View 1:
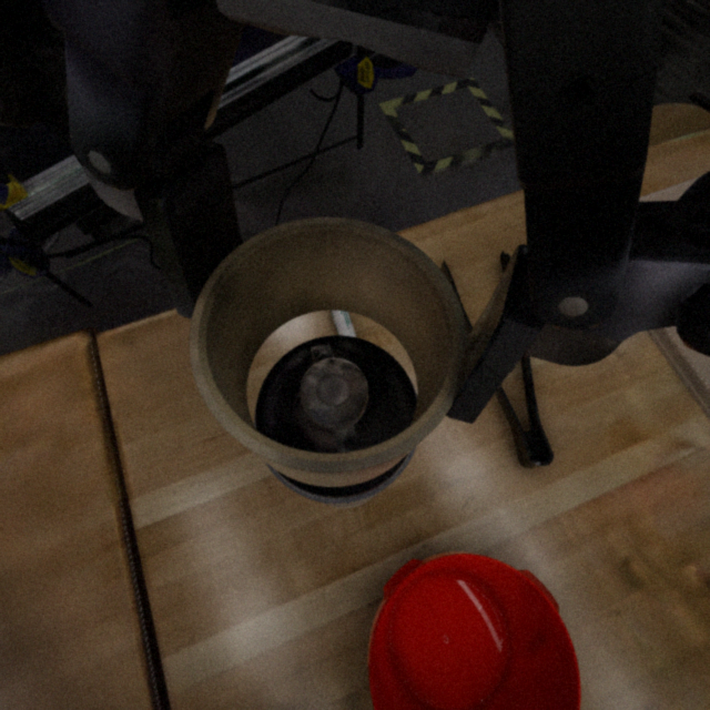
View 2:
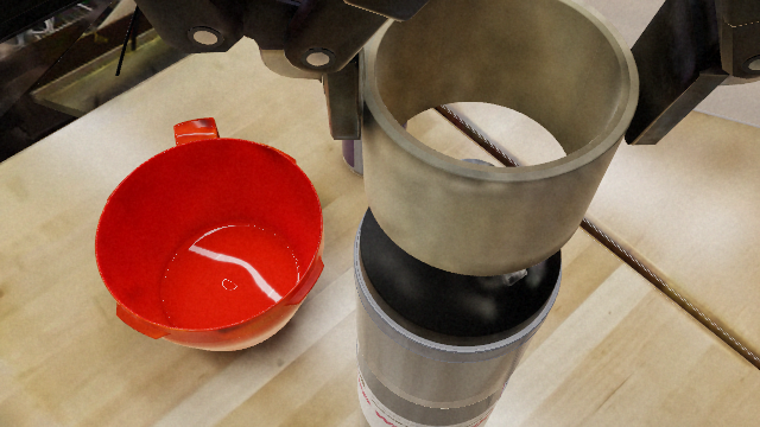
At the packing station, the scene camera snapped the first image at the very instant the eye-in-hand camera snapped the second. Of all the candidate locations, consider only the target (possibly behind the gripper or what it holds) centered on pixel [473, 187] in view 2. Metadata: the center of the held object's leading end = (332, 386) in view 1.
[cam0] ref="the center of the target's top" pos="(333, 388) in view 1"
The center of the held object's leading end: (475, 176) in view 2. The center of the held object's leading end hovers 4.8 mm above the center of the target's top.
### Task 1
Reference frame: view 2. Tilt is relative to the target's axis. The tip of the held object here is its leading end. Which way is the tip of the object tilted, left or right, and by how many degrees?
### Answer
Right, 2 degrees
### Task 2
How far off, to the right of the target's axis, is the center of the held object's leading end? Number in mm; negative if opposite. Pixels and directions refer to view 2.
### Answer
-0.4
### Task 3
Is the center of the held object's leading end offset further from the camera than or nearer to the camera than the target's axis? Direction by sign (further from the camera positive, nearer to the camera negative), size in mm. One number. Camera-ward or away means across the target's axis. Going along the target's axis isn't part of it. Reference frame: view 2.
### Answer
+0.5
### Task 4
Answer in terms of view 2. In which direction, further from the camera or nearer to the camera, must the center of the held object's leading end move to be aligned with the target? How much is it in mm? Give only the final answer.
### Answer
0.5 mm nearer
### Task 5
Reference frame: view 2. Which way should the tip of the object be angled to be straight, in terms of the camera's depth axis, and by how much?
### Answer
Toward the camera, 2°
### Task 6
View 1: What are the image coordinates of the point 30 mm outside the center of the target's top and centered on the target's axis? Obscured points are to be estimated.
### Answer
(328, 358)
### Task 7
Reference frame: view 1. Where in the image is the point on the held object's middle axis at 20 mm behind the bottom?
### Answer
(332, 366)
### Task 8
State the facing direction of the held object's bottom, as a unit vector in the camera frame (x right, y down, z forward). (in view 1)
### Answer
[-0.04, 0.36, 0.93]
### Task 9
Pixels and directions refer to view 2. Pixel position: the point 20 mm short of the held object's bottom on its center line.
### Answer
(483, 134)
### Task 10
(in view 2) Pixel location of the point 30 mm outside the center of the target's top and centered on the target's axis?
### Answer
(489, 122)
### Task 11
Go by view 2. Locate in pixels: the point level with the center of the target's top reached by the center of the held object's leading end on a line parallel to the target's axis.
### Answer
(472, 186)
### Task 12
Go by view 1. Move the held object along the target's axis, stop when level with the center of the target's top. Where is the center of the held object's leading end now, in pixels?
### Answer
(333, 390)
